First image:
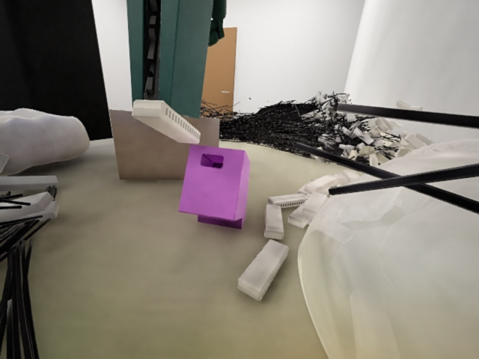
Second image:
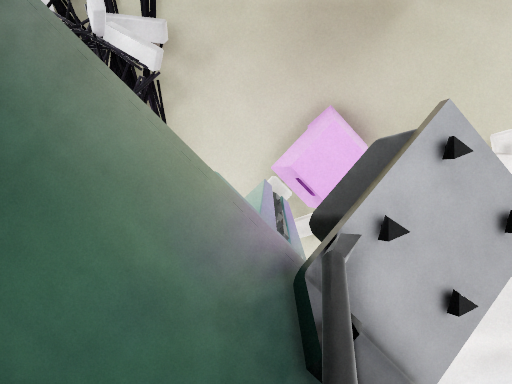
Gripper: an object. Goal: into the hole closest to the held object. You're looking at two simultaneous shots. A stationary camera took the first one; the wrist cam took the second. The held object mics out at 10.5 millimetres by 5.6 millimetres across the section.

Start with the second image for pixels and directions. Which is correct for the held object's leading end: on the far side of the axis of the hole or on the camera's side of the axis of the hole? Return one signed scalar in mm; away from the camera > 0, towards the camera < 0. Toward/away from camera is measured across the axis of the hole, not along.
-10.1

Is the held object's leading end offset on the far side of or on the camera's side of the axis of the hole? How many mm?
Camera's side, 10.1 mm

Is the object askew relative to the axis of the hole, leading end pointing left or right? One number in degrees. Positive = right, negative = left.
0.5

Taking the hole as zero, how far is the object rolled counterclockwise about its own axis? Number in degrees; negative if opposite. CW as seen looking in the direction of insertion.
1.8

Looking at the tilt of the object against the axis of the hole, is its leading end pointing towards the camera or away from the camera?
Towards

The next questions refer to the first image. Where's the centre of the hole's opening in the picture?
[212, 160]

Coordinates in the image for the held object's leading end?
[189, 137]

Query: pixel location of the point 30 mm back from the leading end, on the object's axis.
[151, 111]

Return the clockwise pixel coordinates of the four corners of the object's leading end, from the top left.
[179, 130], [201, 132], [199, 144], [178, 142]

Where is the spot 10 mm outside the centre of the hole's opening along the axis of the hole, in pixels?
[205, 155]

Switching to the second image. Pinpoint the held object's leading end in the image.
[283, 184]

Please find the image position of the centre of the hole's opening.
[305, 187]

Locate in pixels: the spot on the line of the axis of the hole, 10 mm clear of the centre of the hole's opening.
[289, 203]

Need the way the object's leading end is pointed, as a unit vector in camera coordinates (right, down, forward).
[0.69, -0.72, 0.05]

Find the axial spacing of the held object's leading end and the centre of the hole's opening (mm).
7.7 mm

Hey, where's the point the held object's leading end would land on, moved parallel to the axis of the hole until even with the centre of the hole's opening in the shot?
[295, 170]

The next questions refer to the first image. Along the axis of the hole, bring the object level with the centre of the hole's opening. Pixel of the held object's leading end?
[195, 142]

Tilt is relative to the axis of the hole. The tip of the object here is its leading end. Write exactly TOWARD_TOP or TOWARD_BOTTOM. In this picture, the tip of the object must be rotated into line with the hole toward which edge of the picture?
TOWARD_BOTTOM
